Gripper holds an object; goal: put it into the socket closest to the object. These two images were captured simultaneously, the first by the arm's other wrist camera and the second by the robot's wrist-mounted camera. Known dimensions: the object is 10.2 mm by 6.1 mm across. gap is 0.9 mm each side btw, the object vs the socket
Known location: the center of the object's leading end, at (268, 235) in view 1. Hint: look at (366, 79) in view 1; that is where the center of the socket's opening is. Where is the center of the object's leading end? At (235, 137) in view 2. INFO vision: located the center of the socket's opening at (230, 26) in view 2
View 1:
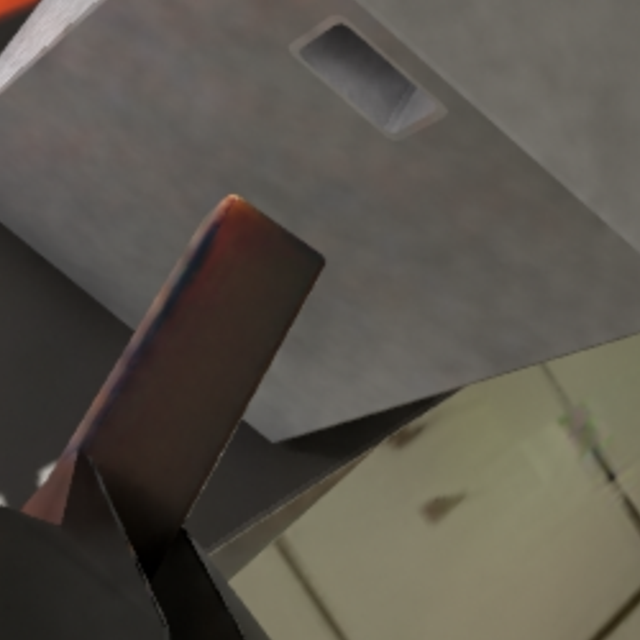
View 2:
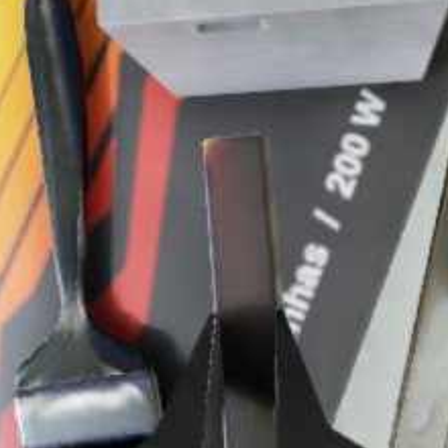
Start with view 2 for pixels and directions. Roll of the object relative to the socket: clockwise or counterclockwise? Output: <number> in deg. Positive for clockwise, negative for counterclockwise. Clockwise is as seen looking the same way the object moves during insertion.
-7
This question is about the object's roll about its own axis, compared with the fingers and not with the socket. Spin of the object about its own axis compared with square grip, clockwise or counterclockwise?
counterclockwise
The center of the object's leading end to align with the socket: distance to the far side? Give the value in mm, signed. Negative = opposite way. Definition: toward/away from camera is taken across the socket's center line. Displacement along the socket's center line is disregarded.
0
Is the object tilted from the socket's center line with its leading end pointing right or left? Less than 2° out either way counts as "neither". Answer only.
neither
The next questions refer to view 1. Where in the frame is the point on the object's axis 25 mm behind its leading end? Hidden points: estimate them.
(128, 477)
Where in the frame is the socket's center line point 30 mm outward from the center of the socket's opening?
(210, 336)
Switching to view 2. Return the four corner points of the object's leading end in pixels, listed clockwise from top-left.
(201, 138), (261, 132), (269, 136), (211, 142)
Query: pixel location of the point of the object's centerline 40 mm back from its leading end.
(256, 396)
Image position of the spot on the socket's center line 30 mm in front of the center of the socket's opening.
(240, 206)
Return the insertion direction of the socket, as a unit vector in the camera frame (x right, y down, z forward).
[-0.05, -0.96, 0.27]
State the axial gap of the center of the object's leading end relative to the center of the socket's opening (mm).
19 mm
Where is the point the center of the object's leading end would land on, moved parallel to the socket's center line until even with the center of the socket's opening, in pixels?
(229, 27)
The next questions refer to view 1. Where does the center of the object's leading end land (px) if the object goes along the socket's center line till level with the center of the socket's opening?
(362, 79)
